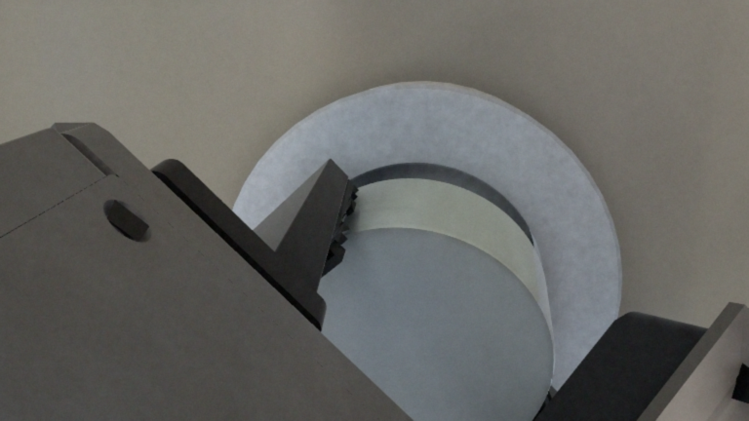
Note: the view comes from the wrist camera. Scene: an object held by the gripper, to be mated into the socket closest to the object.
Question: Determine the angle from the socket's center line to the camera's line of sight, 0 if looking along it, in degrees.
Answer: 20

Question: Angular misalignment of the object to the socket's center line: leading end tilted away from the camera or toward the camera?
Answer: Toward

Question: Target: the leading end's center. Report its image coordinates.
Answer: [414, 297]

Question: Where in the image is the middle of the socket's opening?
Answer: [415, 287]

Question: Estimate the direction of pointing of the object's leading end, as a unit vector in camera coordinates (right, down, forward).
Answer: [0.15, -0.40, 0.90]

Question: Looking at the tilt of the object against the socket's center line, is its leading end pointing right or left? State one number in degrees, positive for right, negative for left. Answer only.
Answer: 1

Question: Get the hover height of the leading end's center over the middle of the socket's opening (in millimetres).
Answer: 8.2

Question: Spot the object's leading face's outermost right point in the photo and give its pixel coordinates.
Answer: [544, 318]

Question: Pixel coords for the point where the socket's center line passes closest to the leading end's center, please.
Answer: [414, 297]

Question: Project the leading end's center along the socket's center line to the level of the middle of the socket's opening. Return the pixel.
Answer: [415, 287]

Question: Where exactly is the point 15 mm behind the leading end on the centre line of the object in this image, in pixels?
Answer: [408, 329]
